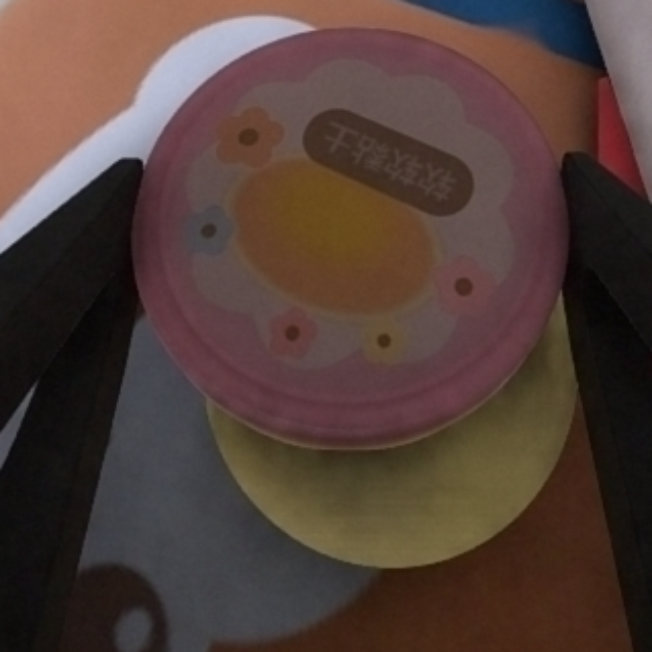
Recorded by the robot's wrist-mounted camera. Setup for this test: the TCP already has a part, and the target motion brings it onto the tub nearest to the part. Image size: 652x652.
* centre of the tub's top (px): (389, 332)
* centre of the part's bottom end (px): (352, 219)
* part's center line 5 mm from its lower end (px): (352, 202)
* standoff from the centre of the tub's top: 9.8 mm
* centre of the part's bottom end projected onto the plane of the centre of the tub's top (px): (353, 249)
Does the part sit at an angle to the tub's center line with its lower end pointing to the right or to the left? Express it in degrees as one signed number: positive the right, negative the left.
0
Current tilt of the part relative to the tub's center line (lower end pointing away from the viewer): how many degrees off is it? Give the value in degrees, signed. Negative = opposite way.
-1
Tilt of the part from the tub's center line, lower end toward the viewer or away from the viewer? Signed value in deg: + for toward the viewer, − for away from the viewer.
1
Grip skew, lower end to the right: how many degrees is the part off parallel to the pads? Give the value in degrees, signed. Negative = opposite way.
2
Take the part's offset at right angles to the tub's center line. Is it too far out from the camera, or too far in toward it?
Too far out from the camera, 11.7 mm.
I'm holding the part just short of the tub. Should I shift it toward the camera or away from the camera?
I should shift it toward the camera.
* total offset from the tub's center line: 12.8 mm
